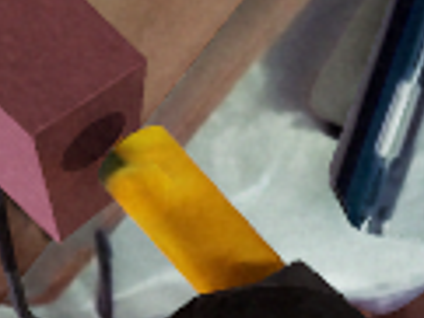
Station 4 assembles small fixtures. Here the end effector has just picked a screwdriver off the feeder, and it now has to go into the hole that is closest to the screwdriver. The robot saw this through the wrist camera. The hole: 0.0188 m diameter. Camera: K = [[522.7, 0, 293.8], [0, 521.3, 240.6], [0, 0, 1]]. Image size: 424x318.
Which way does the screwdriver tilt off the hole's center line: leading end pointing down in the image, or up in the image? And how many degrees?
Up, 4 deg
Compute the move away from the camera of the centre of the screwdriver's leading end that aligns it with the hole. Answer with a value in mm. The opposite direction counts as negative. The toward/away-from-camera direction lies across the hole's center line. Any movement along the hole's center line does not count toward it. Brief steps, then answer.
Leading end at x=118, y=138, hole at x=94, y=142
Gap along the axis ≈ 5.9 mm
Pushed straight in, it lands at x=98, y=119
Its miss has a component of 14.1 px toward the camera
Scale that way ≈ 1.81 px/mm
Offset = 14.1 / 1.81 = 7.8 mm
Answer: 7.8
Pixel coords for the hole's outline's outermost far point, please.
x=105, y=152
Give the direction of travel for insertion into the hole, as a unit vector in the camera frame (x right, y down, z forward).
[-0.72, -0.70, -0.01]
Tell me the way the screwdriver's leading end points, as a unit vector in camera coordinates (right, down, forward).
[-0.67, -0.74, 0.08]
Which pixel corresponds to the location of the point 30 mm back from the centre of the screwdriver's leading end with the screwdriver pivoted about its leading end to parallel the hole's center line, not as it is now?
x=217, y=234
